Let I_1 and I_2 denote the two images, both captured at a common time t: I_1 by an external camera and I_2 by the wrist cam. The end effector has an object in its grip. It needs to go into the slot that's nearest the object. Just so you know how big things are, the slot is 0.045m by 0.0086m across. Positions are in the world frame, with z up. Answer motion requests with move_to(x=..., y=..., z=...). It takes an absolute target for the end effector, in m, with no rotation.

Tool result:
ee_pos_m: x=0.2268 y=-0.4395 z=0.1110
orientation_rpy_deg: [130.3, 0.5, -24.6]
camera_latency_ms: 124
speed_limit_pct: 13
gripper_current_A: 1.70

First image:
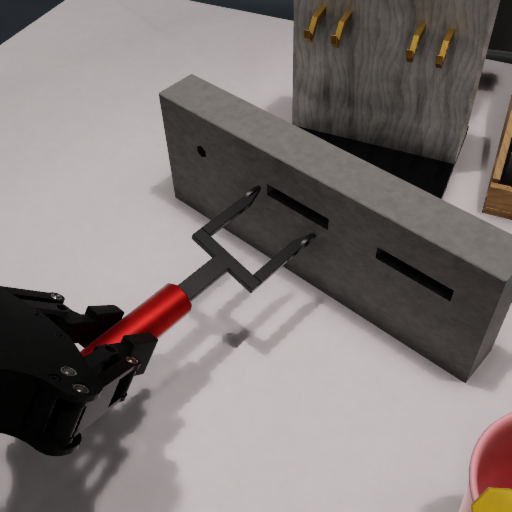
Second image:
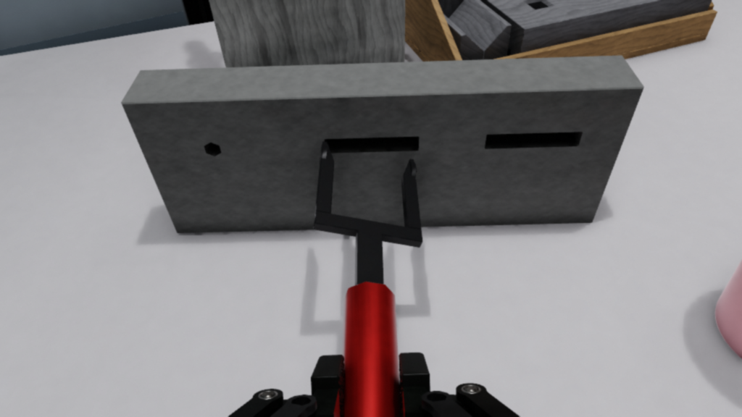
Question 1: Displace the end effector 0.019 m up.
move_to(x=0.2268, y=-0.4395, z=0.1300)
